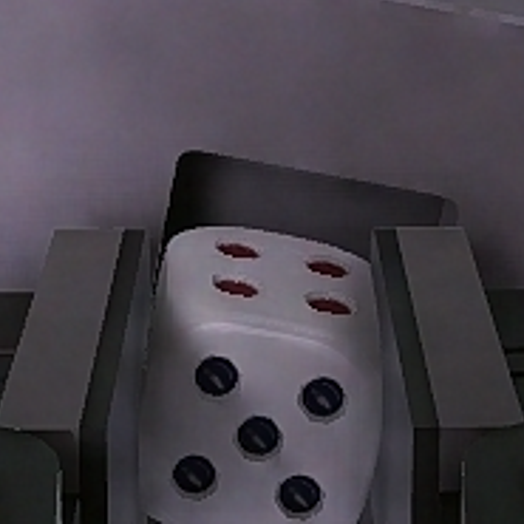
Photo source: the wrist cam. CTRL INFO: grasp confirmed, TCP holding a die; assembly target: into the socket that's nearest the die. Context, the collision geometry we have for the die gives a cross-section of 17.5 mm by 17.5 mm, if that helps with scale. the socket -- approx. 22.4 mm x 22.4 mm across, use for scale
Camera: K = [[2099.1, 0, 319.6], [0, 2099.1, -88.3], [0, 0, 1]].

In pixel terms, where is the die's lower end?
(259, 332)
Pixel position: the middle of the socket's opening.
(293, 307)
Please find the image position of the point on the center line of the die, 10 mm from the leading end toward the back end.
(258, 390)
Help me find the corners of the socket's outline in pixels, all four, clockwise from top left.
(178, 146), (462, 199), (405, 464), (128, 414)
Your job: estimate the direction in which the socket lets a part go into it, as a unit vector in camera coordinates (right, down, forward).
[0.00, -0.18, 0.98]
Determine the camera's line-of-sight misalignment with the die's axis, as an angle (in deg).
24.5°
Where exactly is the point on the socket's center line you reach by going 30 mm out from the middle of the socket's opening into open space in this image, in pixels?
(289, 478)
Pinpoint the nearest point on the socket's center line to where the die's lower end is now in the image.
(293, 313)
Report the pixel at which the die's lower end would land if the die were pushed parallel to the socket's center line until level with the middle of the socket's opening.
(260, 327)
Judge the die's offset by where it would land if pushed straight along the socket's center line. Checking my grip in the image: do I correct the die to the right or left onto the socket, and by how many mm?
Right, 2.6 mm
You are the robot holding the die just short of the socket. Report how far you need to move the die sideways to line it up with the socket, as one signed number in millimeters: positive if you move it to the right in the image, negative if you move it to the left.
+2.6 mm
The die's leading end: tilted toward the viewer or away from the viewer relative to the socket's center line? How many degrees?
Toward, 2.7°
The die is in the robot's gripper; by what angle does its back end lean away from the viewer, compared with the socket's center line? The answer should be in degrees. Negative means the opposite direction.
2.7
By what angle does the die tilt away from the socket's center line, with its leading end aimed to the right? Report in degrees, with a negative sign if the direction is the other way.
-1.2
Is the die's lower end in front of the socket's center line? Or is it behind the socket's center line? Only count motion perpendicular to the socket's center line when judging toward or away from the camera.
Behind
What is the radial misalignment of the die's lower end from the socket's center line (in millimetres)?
3.1 mm
